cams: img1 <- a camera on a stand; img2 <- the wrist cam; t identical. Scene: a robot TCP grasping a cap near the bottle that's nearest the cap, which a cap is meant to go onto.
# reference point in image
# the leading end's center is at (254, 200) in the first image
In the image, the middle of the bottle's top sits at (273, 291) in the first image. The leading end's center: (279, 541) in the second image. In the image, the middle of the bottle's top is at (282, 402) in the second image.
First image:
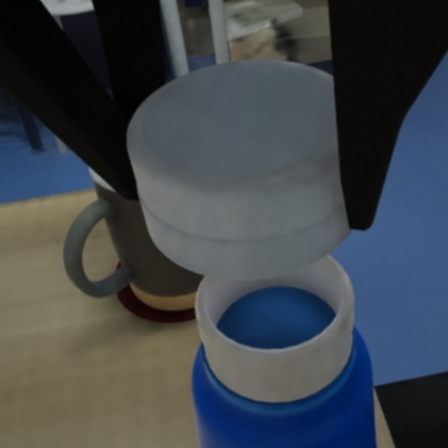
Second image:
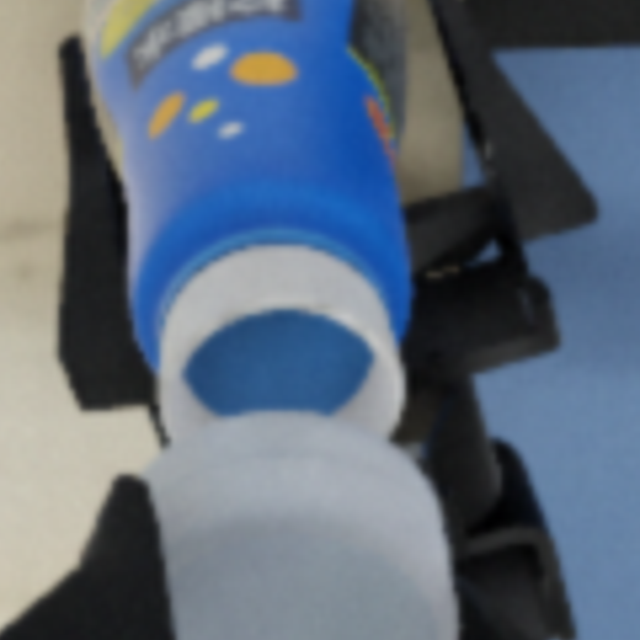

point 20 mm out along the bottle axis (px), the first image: (266, 224)
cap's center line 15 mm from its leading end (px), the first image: (245, 136)
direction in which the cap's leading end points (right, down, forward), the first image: [0.09, 0.80, 0.60]
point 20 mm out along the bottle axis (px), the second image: (291, 485)
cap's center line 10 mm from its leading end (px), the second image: (282, 594)
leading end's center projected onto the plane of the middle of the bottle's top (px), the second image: (267, 416)
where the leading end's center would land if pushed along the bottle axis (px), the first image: (265, 301)
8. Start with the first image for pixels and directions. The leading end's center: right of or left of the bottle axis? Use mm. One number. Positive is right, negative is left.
-2.0
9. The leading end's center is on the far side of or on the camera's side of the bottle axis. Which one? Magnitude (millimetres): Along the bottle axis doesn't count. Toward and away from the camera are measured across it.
2.5 mm to the camera's side
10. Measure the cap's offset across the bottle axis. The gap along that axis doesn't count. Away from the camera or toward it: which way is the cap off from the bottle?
toward
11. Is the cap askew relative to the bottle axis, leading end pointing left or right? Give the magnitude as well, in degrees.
1° right
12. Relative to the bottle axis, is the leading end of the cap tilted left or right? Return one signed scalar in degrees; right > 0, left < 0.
1
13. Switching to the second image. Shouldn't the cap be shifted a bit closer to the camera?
Yes
